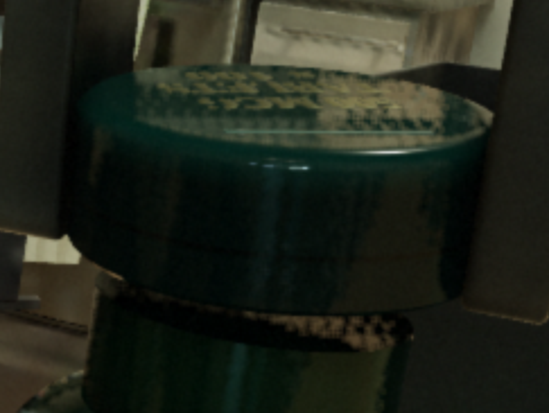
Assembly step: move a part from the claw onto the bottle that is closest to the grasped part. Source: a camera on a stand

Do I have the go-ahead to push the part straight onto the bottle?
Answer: No. Tilt the part's rear end 4 degrees to the right and 5 degrees further from the camera, pivoting on its lower end. Move the part 1.0 mm to the left and 1.3 mm nearer to the camera. Then slide it straight on.
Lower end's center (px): [272, 245]
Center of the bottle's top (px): [252, 301]
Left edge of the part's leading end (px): [69, 225]
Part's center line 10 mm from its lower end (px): [282, 145]
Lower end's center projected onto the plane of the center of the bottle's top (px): [263, 299]
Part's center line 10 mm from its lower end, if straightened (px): [290, 144]
